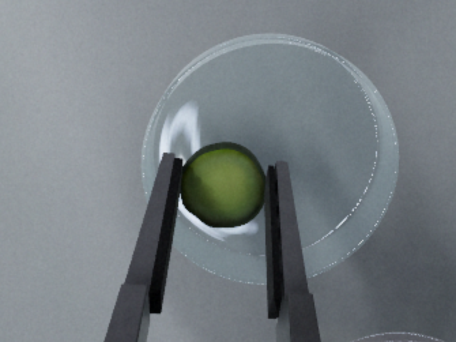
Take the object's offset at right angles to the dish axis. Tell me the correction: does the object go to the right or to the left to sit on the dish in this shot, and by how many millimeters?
To the right, 18.9 millimeters
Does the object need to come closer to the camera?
Yes.
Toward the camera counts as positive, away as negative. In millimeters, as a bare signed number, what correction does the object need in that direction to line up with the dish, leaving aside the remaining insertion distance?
2.1
